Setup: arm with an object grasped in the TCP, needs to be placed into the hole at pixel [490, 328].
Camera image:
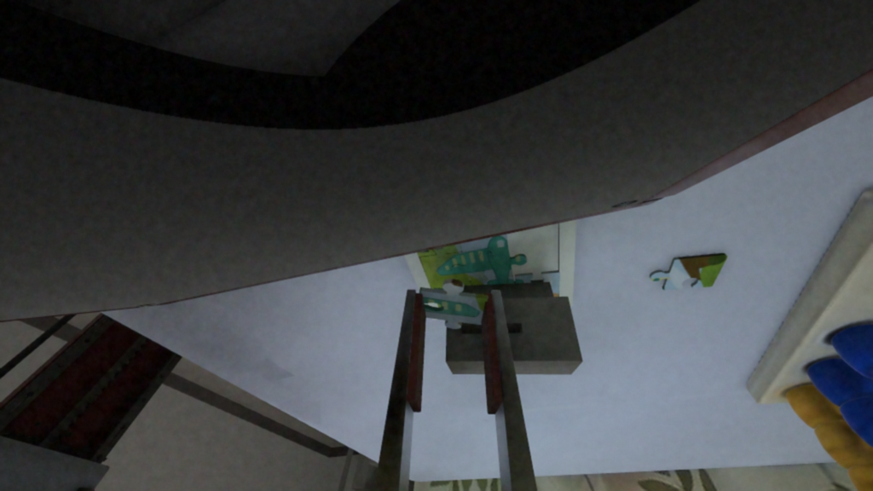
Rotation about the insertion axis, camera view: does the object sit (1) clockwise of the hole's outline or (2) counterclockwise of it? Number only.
1
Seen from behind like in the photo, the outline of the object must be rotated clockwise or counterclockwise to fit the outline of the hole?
counterclockwise
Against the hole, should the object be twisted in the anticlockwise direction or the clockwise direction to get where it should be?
anticlockwise
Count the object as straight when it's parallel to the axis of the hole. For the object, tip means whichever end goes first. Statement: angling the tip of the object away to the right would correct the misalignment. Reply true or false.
true
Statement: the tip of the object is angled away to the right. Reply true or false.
false
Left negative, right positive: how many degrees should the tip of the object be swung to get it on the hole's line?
7°
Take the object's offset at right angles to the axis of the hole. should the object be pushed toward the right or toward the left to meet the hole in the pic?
toward the right
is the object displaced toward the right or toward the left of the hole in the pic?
toward the left
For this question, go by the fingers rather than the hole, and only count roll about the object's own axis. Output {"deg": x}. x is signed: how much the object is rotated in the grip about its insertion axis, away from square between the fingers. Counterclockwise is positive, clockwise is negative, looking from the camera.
{"deg": -7}
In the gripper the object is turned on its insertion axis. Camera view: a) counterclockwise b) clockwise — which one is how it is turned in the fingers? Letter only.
b
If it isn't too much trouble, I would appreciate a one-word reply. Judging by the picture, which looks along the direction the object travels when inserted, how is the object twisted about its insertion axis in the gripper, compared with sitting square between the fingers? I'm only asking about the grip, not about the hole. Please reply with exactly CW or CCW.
CW
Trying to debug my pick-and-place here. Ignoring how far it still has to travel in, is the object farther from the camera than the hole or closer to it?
Farther
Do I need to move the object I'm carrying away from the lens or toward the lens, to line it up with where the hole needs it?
I need to move it toward the lens.
